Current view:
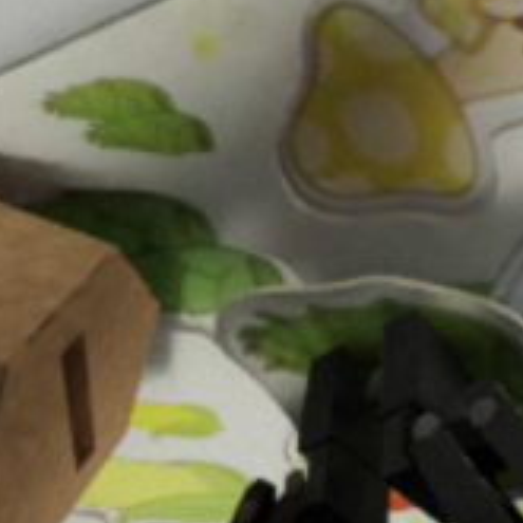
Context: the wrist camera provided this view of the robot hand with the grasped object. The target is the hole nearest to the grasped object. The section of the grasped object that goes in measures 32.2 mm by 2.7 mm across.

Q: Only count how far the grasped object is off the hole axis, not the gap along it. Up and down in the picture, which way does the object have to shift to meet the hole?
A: Down

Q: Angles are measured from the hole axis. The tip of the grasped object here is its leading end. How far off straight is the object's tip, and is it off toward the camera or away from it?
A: 2°, away from the camera

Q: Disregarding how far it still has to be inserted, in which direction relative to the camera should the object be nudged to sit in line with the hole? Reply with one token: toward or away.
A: away
